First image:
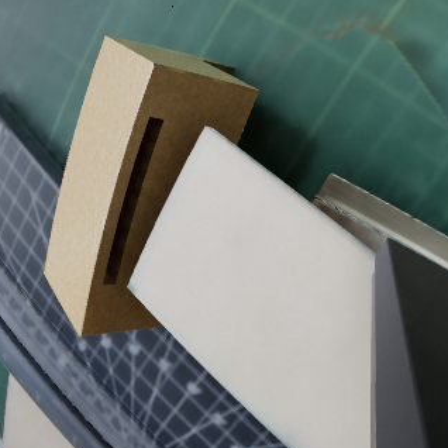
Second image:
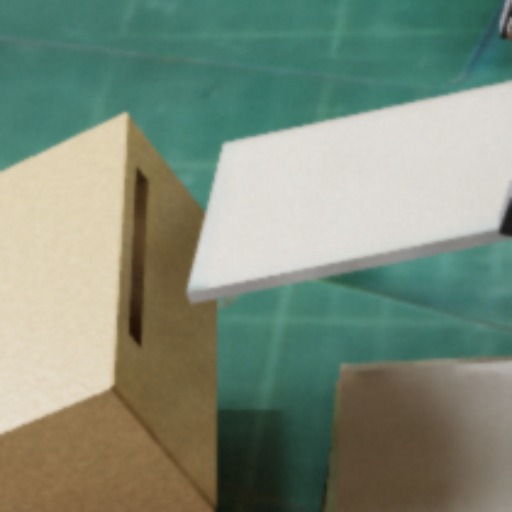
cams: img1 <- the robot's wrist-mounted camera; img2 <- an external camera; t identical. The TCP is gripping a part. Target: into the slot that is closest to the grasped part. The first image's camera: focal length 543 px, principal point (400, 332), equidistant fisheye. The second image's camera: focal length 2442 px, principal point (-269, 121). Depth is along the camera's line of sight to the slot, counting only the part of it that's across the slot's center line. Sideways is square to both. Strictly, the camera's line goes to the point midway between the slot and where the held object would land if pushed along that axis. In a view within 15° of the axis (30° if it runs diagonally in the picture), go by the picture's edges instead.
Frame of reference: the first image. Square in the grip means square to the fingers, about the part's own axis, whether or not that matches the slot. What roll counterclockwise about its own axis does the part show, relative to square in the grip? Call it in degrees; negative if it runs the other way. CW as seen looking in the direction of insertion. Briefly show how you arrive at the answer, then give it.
Across its leading end, its midline runs from (130, 286) to (205, 124)
Square in the fingers, that would run from (134, 286) to (201, 123)
So it's rolled about 4° clockwise
Final answer: -4
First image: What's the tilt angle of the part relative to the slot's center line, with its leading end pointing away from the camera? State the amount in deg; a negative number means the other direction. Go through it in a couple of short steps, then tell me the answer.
Leading end at (163, 209)
50 mm back along its center line: (322, 351)
If it were straight, that would be at (300, 342)
The difference has a component of 28.2 px away from the camera
At about 2.79 px/mm, that's 28.2 / 2.79 = 10.1 mm
Its tail end leans asin(10.1 / 50) = 12° that way, so its leading end points towards the camera
Final answer: -12
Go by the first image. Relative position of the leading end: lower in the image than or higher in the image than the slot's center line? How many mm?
Higher, 5.2 mm
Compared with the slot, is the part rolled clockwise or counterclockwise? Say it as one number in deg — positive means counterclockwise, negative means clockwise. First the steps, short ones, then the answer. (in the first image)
Across its leading end, its midline runs from (130, 286) to (205, 124)
Matched to the slot, that would run from (136, 285) to (199, 123)
So it's rolled about 6° clockwise
Final answer: -6
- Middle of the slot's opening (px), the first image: (129, 205)
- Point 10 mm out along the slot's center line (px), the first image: (146, 224)
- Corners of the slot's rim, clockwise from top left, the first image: (149, 116), (164, 119), (115, 283), (102, 284)
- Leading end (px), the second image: (204, 221)
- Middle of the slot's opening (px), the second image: (138, 253)
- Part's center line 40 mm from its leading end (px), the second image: (439, 171)
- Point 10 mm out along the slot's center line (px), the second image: (189, 230)
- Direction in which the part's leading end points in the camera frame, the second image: [-0.86, 0.22, 0.46]
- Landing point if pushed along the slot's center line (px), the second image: (147, 246)
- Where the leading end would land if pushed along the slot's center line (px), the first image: (143, 188)
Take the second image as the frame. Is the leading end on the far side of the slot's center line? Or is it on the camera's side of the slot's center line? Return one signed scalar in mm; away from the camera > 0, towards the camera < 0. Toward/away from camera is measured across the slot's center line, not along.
5.2
